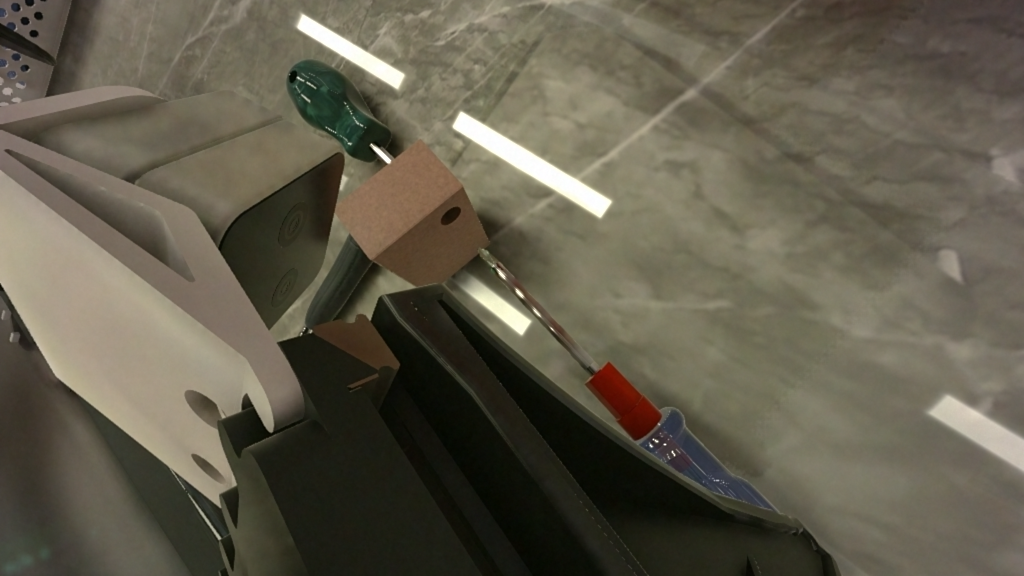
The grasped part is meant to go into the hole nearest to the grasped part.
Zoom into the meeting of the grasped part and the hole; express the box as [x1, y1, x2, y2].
[420, 170, 570, 320]
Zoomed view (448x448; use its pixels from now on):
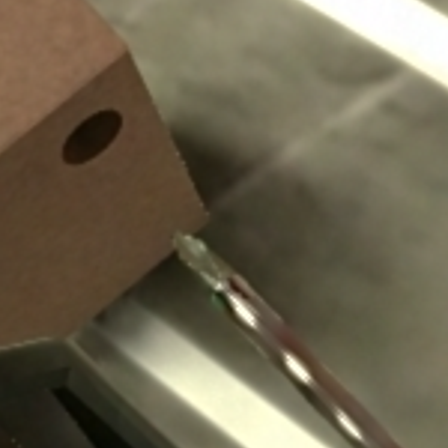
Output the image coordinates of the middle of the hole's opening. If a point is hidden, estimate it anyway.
(92, 137)
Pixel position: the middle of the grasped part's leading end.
(174, 234)
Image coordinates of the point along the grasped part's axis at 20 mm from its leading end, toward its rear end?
(281, 347)
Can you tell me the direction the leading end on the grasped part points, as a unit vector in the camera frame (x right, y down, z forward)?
[-0.66, -0.70, 0.27]
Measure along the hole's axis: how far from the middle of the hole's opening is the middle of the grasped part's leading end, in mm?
19.0 mm
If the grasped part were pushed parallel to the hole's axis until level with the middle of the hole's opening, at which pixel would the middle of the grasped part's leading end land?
(83, 129)
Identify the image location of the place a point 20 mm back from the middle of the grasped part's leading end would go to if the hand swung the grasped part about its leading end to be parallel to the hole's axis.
(277, 352)
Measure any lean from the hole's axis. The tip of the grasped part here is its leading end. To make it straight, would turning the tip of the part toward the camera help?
Yes
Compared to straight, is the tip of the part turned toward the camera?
No
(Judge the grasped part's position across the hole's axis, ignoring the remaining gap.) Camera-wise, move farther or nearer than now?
Farther
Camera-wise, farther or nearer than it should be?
Nearer
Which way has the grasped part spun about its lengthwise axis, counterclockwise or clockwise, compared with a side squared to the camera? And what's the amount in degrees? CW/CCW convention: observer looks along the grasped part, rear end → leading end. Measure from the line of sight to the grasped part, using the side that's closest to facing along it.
Unclear from this view: somewhere between 34.0° clockwise and 5.0° counterclockwise. I'd look again from closer, or from another side.
